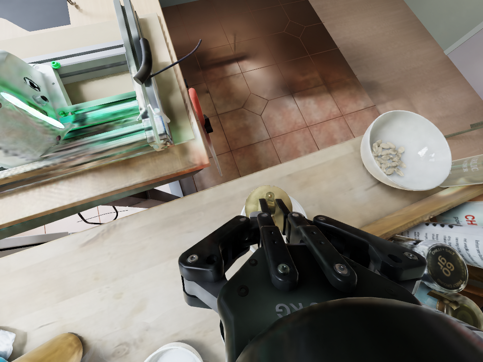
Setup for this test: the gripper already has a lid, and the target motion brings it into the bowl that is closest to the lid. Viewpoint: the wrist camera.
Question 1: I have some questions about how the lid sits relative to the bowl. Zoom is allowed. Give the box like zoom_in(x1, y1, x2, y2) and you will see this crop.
zoom_in(170, 130, 360, 320)
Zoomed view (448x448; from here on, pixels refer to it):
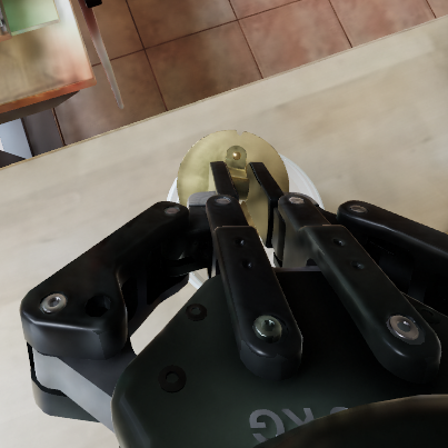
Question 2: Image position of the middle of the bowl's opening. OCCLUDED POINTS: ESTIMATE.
(251, 222)
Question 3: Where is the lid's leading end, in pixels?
(231, 184)
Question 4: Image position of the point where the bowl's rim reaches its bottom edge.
(254, 304)
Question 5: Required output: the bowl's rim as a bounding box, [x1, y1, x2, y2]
[176, 148, 324, 304]
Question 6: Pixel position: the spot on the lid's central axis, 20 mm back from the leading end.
(234, 188)
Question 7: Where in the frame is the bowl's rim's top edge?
(247, 147)
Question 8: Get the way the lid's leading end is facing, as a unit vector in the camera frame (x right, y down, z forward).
[0.10, 0.10, 0.99]
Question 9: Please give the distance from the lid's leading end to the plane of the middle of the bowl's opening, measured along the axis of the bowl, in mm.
9.8
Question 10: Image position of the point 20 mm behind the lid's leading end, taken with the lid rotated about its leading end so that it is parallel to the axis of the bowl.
(241, 183)
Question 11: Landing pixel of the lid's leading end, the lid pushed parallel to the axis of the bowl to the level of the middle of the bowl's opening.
(228, 185)
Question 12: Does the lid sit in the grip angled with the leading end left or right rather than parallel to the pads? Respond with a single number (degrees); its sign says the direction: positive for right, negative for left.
6
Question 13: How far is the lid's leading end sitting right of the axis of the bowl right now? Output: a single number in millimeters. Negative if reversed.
-12.1
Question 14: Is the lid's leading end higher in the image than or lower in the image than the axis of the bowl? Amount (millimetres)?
20.6 mm higher
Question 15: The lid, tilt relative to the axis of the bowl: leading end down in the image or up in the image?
Up
